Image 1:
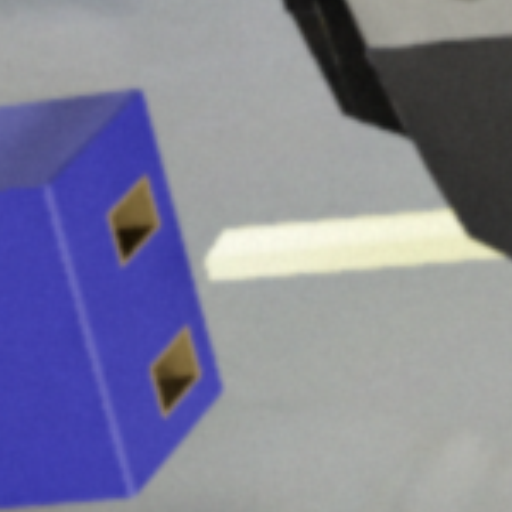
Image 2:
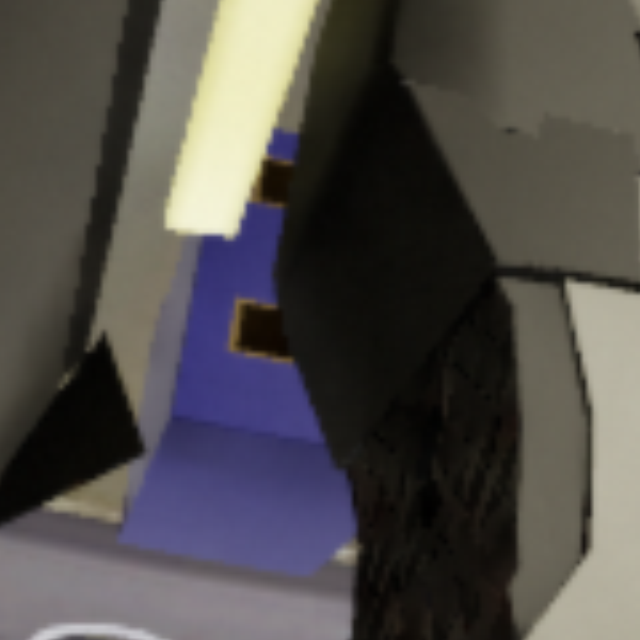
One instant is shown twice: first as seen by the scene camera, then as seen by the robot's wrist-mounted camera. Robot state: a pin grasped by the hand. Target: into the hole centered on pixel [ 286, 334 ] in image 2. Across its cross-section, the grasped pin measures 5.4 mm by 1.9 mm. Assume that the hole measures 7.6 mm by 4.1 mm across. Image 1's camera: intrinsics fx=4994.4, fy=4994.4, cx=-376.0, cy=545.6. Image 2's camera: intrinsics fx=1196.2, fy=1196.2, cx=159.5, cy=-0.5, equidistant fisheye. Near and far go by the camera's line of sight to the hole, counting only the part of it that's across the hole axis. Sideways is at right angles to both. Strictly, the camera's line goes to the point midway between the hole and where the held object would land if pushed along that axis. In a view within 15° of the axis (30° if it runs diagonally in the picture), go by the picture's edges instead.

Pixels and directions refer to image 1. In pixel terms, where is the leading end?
(218, 254)

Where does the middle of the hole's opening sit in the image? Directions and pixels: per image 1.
(134, 220)

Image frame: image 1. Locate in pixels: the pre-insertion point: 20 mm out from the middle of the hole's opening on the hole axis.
(359, 194)

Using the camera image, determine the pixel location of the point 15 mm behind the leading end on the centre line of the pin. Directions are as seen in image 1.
(385, 240)

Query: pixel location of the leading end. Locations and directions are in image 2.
(200, 222)

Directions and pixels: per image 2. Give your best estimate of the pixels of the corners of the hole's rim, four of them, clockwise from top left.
(242, 302), (336, 320), (331, 367), (235, 349)

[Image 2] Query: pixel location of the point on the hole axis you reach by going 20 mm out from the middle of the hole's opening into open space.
(354, 209)

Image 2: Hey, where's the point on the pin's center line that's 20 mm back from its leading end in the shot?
(248, 67)

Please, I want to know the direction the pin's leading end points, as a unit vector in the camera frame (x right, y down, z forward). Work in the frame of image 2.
[-0.13, 0.65, 0.75]

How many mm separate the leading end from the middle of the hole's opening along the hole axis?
2.5 mm

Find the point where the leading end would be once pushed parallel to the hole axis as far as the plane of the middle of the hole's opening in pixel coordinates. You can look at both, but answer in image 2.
(195, 236)

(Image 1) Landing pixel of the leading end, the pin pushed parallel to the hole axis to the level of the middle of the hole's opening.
(191, 257)

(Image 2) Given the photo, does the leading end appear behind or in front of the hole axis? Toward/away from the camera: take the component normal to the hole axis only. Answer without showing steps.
Behind

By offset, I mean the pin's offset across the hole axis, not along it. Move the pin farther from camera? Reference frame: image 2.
No

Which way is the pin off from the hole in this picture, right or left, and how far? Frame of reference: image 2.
Left, 9.7 mm

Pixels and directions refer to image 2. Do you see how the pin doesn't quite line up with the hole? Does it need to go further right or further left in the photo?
It needs to go further right.

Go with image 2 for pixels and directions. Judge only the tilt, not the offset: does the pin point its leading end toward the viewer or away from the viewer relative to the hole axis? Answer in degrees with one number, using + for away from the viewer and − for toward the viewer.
-1

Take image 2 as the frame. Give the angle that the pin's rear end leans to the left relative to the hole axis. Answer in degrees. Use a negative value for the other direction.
1

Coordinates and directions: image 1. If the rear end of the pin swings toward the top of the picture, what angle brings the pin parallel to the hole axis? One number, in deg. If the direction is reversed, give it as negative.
1
